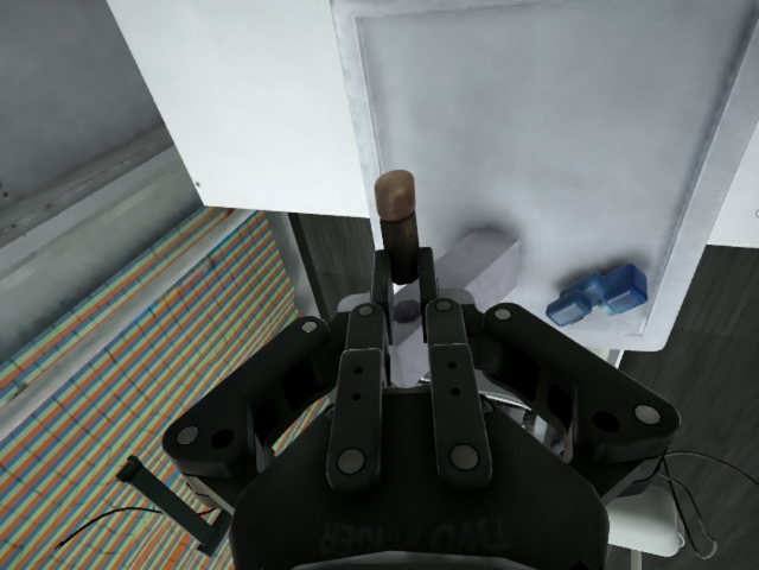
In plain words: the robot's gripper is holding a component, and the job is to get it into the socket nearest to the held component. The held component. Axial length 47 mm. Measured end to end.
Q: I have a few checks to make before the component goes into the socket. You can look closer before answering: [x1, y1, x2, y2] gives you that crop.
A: [310, 100, 550, 340]
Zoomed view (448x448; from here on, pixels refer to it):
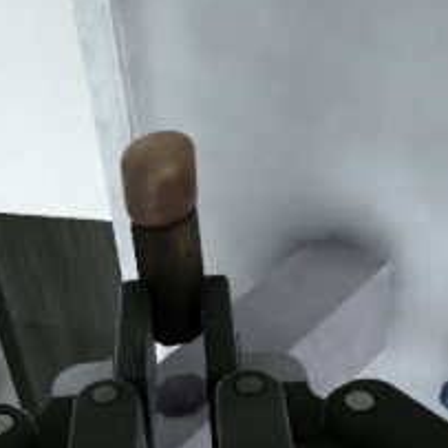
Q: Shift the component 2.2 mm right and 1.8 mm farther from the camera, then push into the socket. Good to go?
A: No. That move goes the wrong way. Move the component 2.2 mm left and 1.8 mm farther from the camera. Then push it straight in.
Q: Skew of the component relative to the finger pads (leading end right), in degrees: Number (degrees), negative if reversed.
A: 3
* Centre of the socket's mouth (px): (180, 395)
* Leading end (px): (178, 330)
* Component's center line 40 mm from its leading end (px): (155, 177)
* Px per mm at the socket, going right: 4.0
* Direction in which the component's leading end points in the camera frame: [0.15, 0.76, 0.63]
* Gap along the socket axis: 22.0 mm
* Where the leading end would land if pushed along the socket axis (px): (189, 398)
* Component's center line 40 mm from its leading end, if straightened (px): (154, 177)
